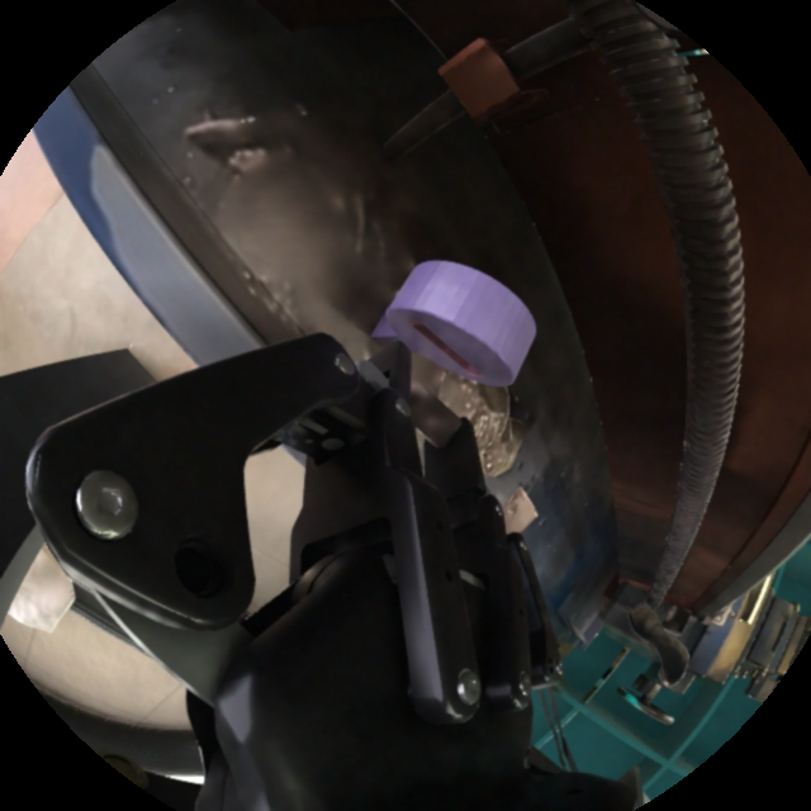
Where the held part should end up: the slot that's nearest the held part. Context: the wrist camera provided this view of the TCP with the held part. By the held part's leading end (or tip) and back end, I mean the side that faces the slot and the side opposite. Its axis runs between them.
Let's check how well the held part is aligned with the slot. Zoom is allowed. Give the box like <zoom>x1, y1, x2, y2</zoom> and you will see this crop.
<zoom>340, 240, 550, 450</zoom>
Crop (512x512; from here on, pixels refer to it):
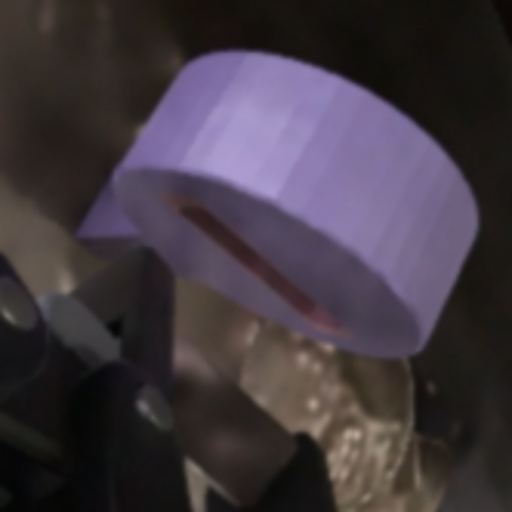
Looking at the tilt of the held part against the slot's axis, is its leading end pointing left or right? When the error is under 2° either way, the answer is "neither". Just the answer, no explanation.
Right
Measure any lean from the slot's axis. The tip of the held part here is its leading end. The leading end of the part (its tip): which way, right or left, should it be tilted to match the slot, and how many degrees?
Left, 11°
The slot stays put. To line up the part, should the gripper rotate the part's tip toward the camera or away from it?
Rotate the tip 4° toward the camera.
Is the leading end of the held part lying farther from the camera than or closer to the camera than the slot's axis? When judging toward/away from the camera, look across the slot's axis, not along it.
Closer
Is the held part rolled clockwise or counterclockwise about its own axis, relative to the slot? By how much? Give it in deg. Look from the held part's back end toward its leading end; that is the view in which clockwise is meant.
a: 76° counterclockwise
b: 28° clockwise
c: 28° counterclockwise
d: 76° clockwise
c
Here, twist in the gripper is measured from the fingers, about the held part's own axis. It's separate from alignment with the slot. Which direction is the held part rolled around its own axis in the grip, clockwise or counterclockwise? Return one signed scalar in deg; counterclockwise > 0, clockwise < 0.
25
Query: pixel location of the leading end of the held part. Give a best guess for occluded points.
(210, 367)
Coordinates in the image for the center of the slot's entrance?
(263, 270)
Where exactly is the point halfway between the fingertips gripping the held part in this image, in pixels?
(192, 381)
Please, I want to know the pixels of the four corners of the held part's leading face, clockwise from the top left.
(124, 283), (304, 442), (288, 443), (119, 295)
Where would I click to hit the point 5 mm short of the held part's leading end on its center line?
(190, 390)
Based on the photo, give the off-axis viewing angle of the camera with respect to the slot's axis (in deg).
73°
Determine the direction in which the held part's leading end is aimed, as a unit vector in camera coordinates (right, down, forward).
[0.64, -0.75, 0.14]
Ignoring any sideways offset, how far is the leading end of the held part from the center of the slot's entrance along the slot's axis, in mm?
21.3 mm
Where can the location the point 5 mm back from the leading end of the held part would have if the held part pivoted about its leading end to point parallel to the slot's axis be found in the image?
(195, 393)
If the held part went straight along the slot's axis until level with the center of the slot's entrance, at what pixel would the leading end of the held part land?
(270, 257)
